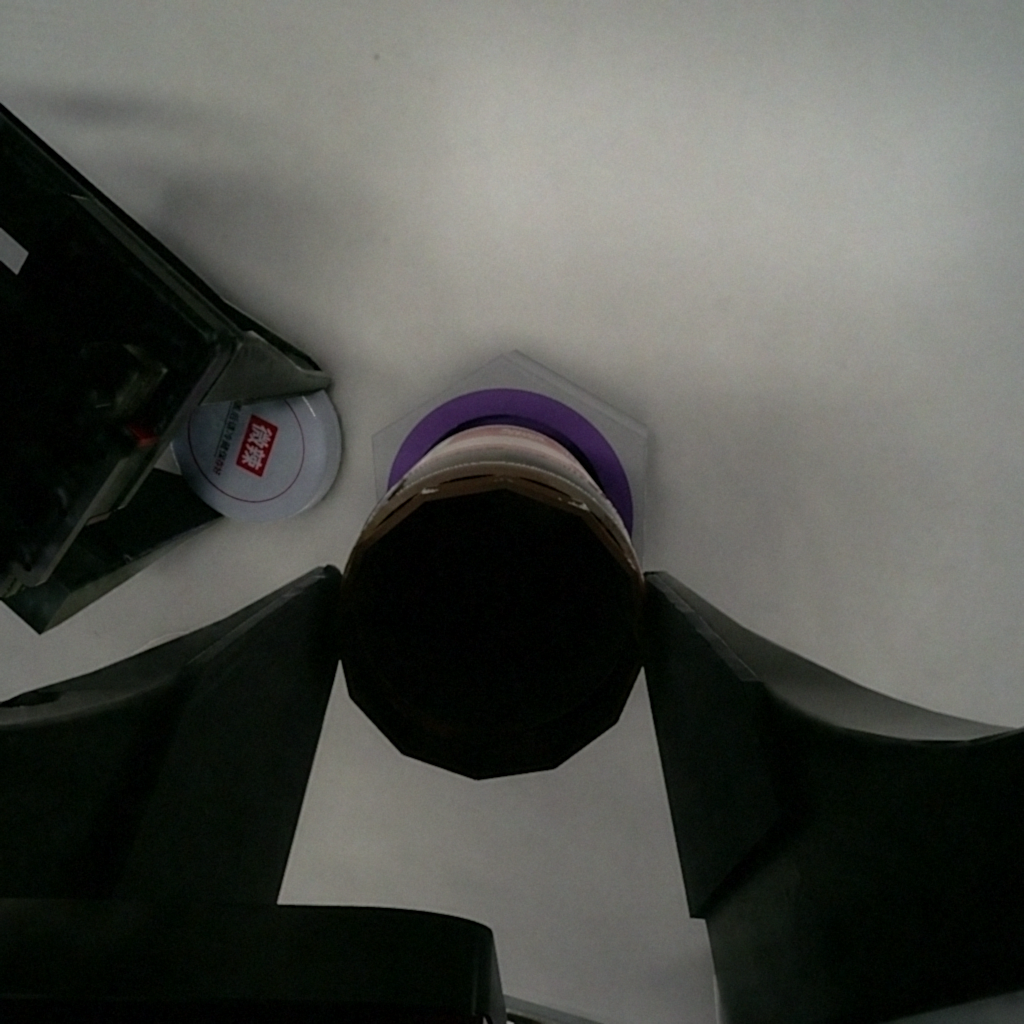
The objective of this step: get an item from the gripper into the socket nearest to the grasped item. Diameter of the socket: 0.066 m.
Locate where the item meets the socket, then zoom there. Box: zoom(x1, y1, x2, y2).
zoom(180, 240, 690, 750)
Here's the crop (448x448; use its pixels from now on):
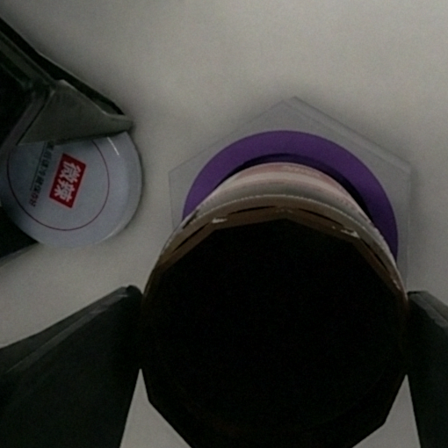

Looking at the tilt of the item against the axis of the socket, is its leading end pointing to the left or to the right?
Left

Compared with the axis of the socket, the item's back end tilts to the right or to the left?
Right

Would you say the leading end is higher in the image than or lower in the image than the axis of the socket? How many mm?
Higher, 0.4 mm

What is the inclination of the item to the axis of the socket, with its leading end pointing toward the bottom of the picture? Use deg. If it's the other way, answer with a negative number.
6

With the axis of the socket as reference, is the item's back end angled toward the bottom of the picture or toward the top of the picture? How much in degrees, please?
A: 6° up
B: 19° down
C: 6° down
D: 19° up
A
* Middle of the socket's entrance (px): (285, 241)
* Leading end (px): (280, 250)
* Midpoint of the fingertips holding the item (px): (275, 276)
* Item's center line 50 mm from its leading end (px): (278, 287)
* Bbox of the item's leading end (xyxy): [198, 167, 363, 329]
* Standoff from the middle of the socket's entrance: 11.8 mm
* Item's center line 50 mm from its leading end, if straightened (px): (242, 302)
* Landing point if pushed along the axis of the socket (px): (287, 240)
